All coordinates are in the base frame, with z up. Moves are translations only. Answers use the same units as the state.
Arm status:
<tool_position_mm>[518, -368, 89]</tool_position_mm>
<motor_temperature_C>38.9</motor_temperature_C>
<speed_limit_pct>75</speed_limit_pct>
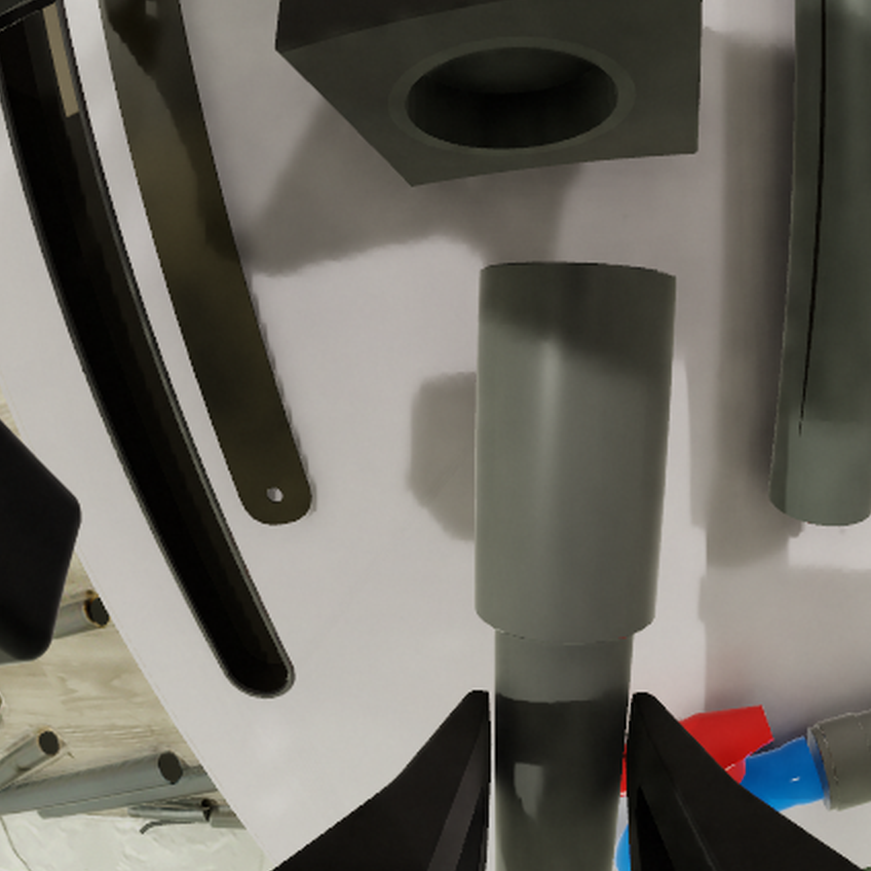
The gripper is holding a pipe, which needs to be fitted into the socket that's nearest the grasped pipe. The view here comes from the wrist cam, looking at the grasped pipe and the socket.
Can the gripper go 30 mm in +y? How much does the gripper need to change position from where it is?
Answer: [0, 30, 0]
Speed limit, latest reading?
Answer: 75%
